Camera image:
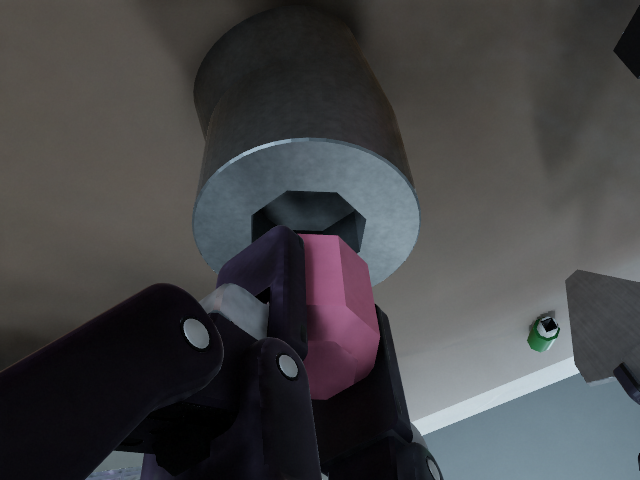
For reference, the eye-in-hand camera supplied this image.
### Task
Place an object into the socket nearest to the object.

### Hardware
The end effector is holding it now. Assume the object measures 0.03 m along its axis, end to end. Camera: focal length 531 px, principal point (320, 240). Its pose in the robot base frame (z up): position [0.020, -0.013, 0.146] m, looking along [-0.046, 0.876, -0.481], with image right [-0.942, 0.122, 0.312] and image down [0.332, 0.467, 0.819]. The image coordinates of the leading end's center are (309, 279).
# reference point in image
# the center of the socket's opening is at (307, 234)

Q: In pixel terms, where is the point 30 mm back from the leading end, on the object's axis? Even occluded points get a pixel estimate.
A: (312, 371)
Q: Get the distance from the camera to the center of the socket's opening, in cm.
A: 15.1 cm
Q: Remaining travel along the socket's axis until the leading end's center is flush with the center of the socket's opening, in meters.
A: 0.0193 m
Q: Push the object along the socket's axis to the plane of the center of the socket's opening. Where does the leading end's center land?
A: (307, 226)
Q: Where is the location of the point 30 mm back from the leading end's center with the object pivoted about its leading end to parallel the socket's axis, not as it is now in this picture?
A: (314, 385)
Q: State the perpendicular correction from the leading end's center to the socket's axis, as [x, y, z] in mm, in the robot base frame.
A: [0.6, 3.0, 0.8]
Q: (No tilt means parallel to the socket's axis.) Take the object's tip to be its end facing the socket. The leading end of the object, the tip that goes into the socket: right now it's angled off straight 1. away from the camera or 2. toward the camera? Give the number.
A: 1
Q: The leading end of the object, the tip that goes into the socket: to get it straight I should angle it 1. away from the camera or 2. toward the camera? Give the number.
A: 2
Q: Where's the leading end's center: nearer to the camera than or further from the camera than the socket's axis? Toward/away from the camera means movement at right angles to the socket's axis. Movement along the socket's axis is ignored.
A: Nearer
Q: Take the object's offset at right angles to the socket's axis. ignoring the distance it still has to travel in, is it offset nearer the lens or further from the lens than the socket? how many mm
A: nearer the lens, 3.2 mm
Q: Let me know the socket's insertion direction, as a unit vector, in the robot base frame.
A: [-0.22, 0.28, -0.93]
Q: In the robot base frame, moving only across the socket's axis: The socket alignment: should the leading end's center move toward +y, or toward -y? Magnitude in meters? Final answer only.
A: +y, 0.0030 m
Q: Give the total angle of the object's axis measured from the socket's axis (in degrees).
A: 9.9°
